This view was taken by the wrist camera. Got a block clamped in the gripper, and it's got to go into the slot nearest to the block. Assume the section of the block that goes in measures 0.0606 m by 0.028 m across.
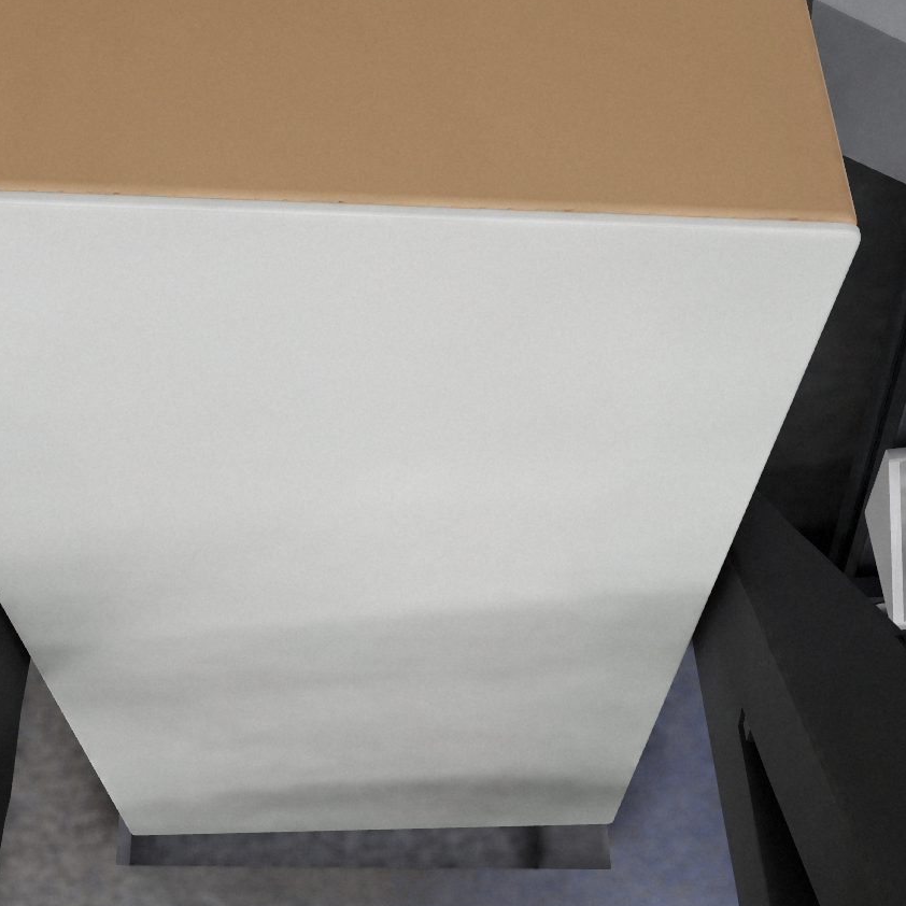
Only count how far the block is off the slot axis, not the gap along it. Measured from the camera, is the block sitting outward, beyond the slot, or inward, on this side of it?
Outward

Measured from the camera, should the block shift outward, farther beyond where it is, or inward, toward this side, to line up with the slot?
Inward

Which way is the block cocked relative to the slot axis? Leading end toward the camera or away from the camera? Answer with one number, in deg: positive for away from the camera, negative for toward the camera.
3

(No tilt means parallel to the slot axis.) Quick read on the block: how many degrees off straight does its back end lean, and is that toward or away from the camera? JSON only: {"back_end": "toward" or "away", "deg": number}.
{"back_end": "toward", "deg": 3}

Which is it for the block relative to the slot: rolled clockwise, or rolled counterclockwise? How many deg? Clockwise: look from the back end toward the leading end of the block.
0 degrees

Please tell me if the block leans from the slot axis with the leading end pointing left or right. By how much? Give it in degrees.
Right, 7 degrees

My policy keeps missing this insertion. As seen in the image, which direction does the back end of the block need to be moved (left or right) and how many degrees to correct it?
Right, 7 degrees
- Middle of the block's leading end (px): (372, 725)
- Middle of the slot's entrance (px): (368, 753)
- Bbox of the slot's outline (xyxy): [115, 640, 611, 869]
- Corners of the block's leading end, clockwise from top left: (145, 631), (592, 623), (612, 824), (131, 836)
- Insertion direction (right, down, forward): [-0.17, 0.49, 0.86]
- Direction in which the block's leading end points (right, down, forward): [-0.04, 0.48, 0.88]
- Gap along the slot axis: 5.7 mm
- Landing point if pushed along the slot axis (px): (367, 741)
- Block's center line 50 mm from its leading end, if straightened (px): (434, 531)
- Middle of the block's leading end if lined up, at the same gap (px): (374, 737)
